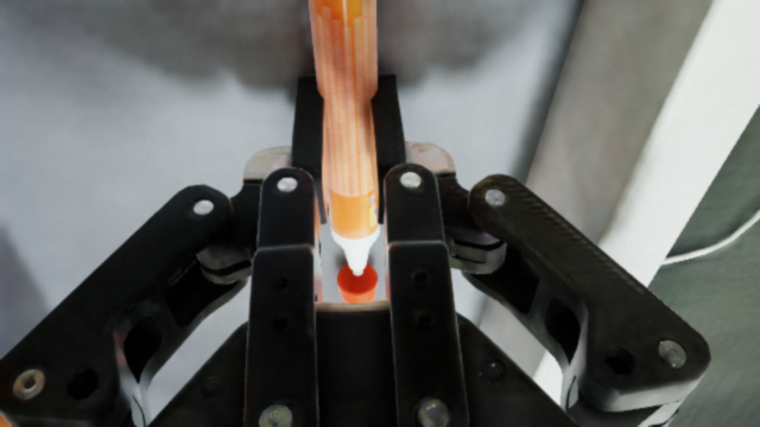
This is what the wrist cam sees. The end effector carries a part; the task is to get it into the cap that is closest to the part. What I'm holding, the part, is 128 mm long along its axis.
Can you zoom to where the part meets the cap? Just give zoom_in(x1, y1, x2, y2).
zoom_in(270, 210, 390, 330)
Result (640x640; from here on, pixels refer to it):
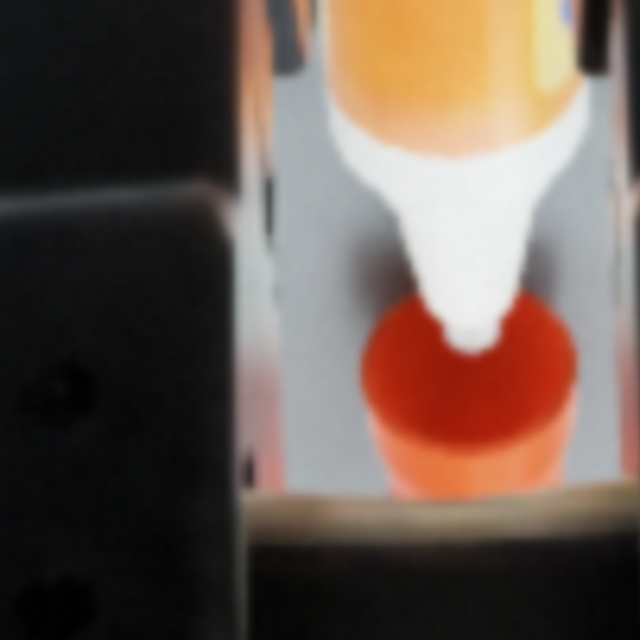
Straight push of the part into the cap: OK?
Yes. It's lined up and straight, so push it straight in.
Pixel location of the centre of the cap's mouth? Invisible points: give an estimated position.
(468, 365)
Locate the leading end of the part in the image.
(472, 336)
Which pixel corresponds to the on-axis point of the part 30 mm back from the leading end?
(455, 40)
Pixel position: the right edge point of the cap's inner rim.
(564, 358)
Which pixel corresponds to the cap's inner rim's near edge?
(473, 444)
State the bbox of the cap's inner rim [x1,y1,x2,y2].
[372, 289, 563, 444]
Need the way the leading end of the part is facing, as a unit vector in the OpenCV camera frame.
[0.01, 0.66, 0.75]
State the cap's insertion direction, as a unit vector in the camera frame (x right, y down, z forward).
[0.01, 0.66, 0.75]
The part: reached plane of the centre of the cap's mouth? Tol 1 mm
yes
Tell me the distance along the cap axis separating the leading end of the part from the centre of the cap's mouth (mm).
1 mm
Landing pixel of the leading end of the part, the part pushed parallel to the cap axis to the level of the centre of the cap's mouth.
(472, 342)
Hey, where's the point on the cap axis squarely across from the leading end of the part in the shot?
(468, 359)
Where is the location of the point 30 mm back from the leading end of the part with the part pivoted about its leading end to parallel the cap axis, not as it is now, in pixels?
(452, 39)
